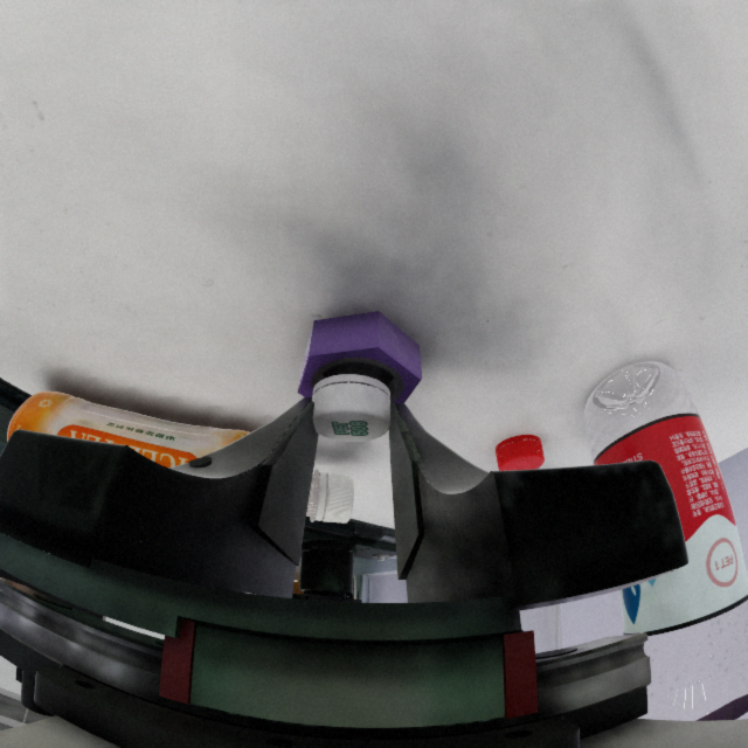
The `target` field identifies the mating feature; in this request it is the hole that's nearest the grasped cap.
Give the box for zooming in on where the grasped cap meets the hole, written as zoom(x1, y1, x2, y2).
zoom(260, 320, 420, 480)
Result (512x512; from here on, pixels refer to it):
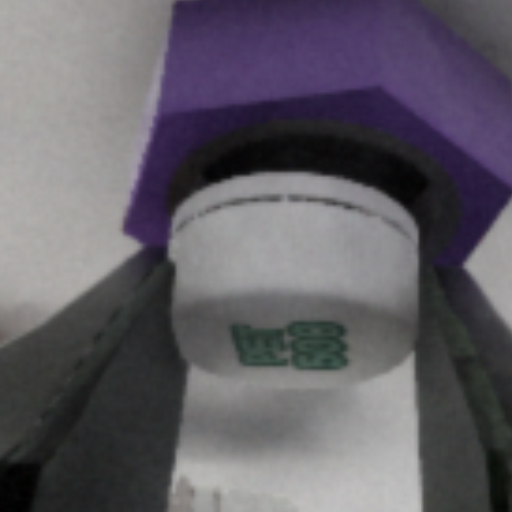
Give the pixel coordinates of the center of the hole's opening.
[313, 214]
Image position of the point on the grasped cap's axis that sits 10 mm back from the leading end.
[291, 310]
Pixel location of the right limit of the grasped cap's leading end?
[418, 242]
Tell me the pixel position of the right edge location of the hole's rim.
[438, 220]
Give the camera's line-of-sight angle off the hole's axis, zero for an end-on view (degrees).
55 deg
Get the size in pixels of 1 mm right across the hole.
8.1
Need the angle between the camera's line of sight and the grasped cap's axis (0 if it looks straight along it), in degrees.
62 deg
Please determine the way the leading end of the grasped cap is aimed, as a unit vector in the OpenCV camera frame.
[0.01, -0.85, 0.52]
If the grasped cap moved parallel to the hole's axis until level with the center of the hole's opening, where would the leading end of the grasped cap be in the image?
[296, 211]
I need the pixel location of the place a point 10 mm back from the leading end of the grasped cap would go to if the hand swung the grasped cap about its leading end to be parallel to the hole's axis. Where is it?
[291, 306]
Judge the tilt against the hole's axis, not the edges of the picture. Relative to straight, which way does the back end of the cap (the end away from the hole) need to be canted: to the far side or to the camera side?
Camera side
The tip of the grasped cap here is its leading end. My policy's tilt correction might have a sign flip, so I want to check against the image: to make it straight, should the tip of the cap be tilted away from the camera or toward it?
The tip should be tilted away from the camera.
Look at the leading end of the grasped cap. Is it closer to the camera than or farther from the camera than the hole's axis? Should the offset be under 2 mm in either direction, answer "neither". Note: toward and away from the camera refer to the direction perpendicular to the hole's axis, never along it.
neither
